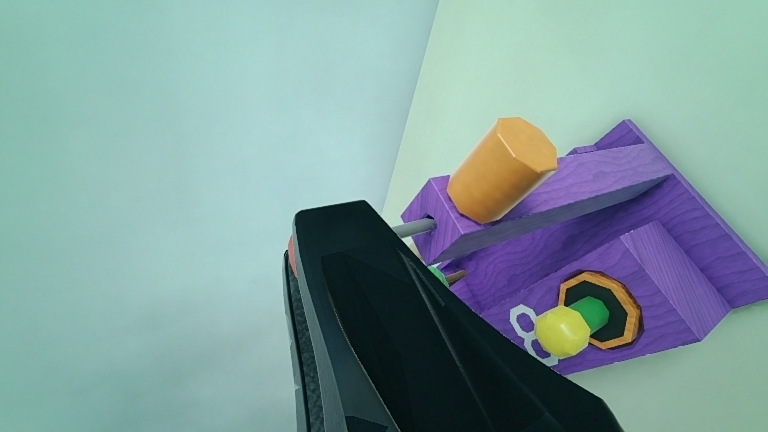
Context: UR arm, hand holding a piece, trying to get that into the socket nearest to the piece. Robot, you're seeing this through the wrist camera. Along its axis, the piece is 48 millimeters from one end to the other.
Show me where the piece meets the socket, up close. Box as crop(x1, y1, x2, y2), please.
crop(370, 160, 470, 260)
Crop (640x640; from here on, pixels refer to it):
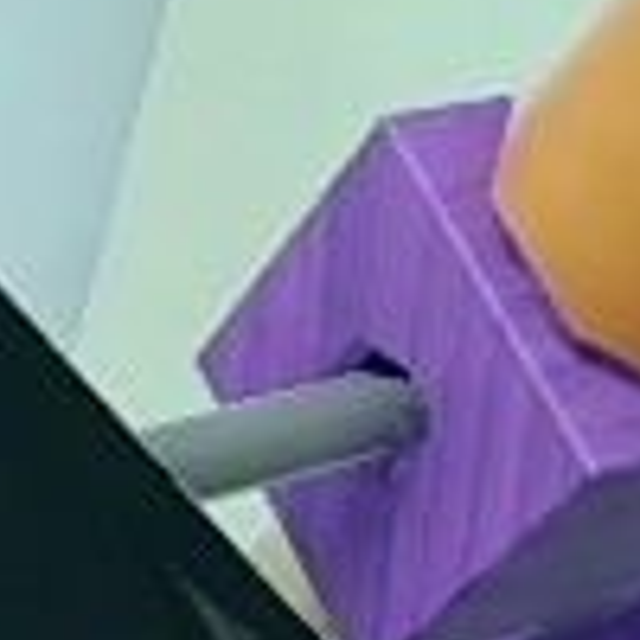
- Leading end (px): [415, 401]
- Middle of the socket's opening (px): [370, 411]
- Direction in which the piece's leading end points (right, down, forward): [0.83, -0.19, 0.53]
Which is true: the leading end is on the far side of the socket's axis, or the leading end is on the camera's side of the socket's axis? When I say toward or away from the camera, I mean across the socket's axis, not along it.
Camera's side
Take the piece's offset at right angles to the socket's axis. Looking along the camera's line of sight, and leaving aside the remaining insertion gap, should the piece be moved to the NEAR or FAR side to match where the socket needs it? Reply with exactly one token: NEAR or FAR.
FAR
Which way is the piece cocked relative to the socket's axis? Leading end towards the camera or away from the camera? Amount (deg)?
Towards, 0.1 degrees
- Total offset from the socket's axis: 4 mm
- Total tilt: 0.6 degrees
